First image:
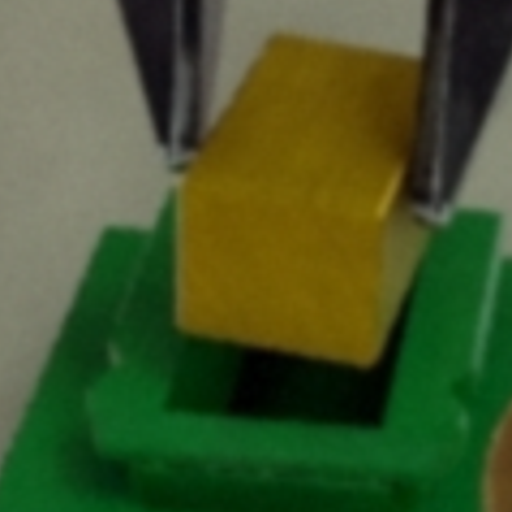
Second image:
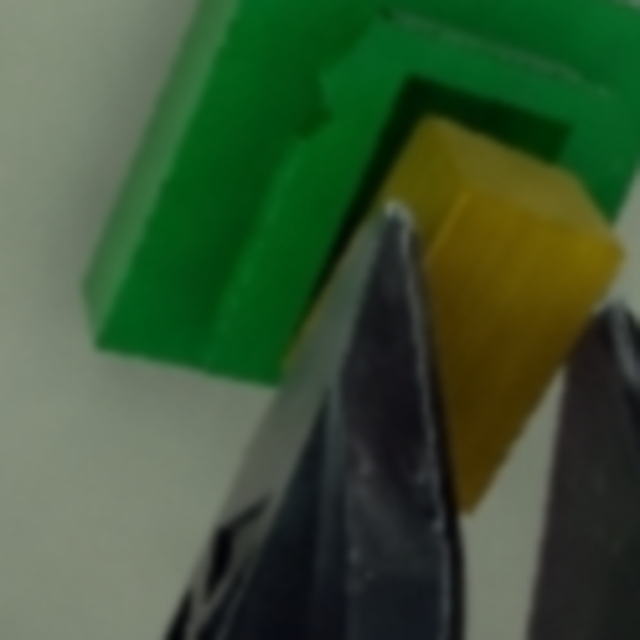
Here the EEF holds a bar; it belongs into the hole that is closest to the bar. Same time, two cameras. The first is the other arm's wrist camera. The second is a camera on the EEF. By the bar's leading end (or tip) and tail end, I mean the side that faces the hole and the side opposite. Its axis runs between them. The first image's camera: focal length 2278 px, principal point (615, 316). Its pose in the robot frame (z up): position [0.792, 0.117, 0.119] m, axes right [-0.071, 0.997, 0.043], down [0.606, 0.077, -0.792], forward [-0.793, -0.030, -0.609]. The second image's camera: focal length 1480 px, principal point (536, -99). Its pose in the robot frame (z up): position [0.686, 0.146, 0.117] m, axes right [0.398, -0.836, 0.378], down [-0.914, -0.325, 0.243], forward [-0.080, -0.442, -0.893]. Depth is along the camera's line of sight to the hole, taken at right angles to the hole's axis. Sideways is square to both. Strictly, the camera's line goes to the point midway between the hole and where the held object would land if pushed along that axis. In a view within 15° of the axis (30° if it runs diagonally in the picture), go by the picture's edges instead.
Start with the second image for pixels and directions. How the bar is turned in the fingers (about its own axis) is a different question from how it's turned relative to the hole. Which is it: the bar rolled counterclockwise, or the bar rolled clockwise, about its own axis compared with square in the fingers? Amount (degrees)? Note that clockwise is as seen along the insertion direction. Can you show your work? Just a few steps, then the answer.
Across its leading end, its midline runs from (357, 393) to (502, 142)
Square in the fingers, that would run from (374, 397) to (485, 135)
So it's rolled about 8° clockwise
So: 8 degrees clockwise
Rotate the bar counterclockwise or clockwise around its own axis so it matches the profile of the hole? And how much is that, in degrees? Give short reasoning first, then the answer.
Across its leading end, its midline runs from (357, 393) to (502, 142)
Matched to the hole, that would run from (368, 396) to (491, 137)
So it's rolled about 5° clockwise
So: 5 degrees counterclockwise
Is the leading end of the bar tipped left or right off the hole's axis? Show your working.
Leading end at (429, 269)
10 mm back along its center line: (457, 332)
If it were straight, that would be at (468, 326)
The difference has a component of 12.2 px left
At about 12.7 px/mm, that's 12.2 / 12.7 = 1.0 mm
Its tail end leans asin(1.0 / 10) = 6° that way, so its leading end points right
So: Right
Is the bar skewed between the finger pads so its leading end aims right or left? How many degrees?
0 degrees
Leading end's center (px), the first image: (316, 267)
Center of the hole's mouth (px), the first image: (302, 313)
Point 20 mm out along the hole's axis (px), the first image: (292, 107)
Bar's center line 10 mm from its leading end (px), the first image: (322, 161)
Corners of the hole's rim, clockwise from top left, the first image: (231, 209), (431, 225), (383, 430), (158, 412)
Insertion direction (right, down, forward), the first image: [-0.04, 0.79, 0.61]
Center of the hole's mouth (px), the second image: (432, 237)
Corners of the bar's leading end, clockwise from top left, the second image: (423, 107), (578, 174), (434, 419), (275, 366)
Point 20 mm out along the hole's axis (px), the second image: (514, 353)
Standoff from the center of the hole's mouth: 3.8 mm
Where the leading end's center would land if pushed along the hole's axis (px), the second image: (415, 249)
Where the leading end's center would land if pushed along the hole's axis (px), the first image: (318, 304)
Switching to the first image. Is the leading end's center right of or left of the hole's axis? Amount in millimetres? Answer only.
1.3 mm right
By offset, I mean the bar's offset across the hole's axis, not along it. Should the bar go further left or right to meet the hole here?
left
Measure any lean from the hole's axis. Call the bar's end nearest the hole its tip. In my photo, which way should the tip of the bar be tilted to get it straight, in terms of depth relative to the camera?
Away from the camera
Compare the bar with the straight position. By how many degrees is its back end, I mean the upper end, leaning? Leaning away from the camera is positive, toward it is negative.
+3°
